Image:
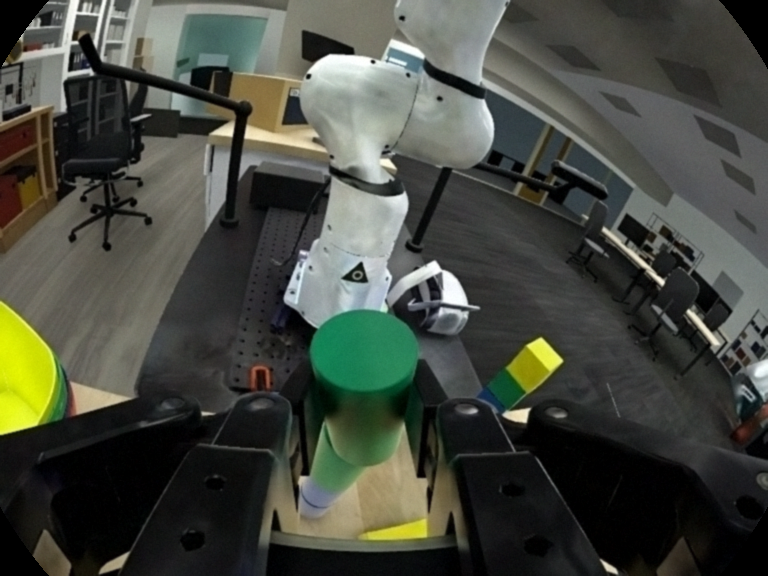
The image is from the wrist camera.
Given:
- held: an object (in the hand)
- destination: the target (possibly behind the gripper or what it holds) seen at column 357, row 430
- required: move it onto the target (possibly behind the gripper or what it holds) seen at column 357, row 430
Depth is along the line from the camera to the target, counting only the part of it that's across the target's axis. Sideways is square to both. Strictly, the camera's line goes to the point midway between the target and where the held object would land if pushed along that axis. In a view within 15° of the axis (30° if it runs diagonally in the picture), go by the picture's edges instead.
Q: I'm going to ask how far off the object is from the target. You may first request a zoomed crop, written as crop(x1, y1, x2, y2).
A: crop(240, 310, 480, 550)
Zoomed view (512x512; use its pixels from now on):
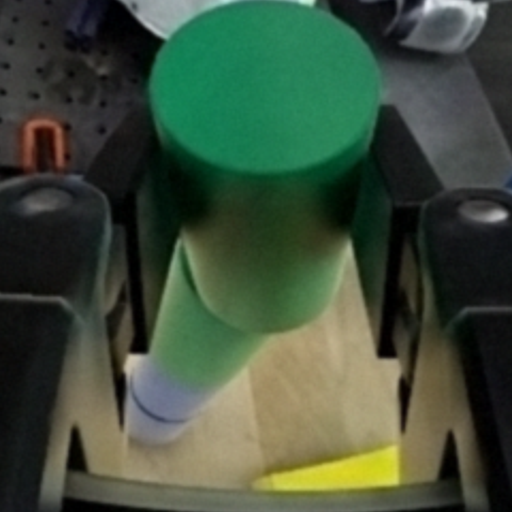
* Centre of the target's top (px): (249, 257)
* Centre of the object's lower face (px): (267, 266)
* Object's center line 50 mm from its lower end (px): (265, 120)
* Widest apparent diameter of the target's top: 141 px
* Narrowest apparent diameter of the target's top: 119 px
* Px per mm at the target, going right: 4.8
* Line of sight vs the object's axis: 23.6°
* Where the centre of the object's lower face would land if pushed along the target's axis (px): (259, 278)
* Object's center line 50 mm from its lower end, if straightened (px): (361, 120)

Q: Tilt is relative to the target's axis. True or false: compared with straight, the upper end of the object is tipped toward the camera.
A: True

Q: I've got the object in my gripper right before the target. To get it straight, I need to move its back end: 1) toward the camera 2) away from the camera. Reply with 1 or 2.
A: 2

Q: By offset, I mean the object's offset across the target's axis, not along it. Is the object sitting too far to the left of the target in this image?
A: No

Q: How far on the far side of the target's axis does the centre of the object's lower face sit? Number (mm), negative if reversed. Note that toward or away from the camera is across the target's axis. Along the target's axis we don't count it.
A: -3

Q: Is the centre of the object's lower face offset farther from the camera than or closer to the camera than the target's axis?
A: Closer

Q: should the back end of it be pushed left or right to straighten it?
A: right

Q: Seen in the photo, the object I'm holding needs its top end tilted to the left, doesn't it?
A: No
